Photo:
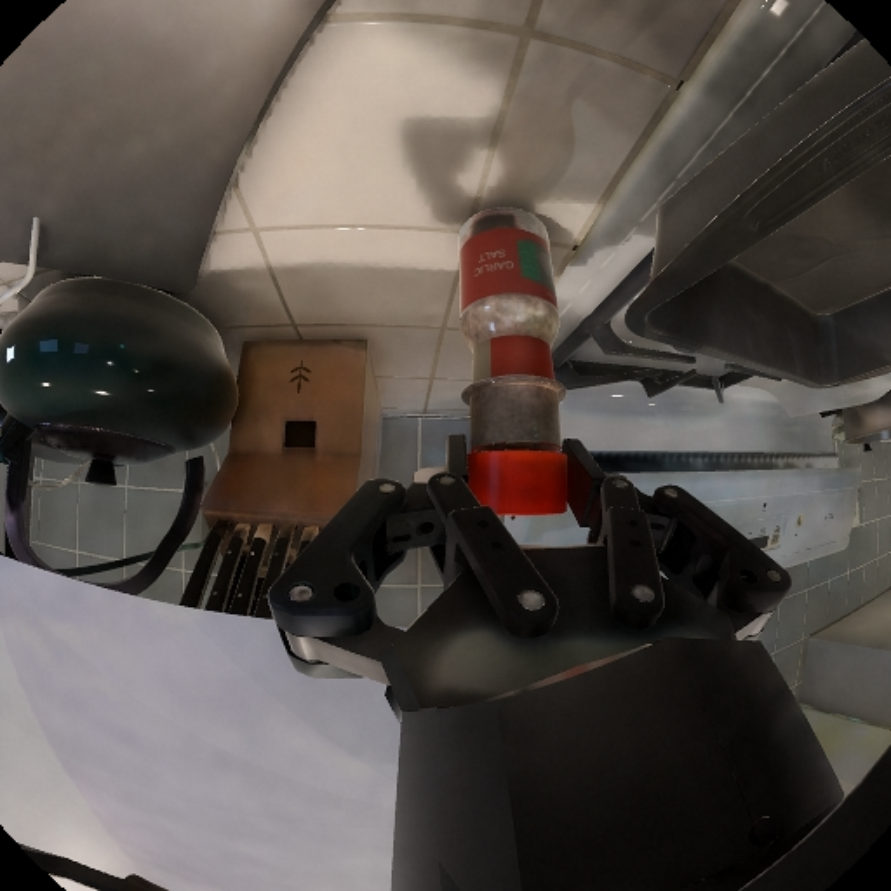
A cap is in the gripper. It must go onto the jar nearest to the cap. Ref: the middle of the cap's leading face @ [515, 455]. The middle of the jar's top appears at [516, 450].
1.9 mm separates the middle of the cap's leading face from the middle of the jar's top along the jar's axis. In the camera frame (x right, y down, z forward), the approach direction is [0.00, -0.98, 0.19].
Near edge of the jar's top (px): [516, 441]
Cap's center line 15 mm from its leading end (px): [515, 492]
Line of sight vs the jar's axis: 80°
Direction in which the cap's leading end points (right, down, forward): [0.02, -0.99, 0.12]
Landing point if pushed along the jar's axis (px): [515, 451]

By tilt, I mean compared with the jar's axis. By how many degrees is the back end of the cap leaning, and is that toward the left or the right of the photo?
2°, toward the left.

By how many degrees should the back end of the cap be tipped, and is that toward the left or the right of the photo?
2°, toward the right.

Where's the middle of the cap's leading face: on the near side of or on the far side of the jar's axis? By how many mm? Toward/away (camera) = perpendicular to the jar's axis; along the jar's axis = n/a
Hard to tell from this view: probably between 3.0 mm to the near side and 14.0 mm to the far side. I'd look again from closer, or from another side.

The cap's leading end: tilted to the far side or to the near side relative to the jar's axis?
Near side
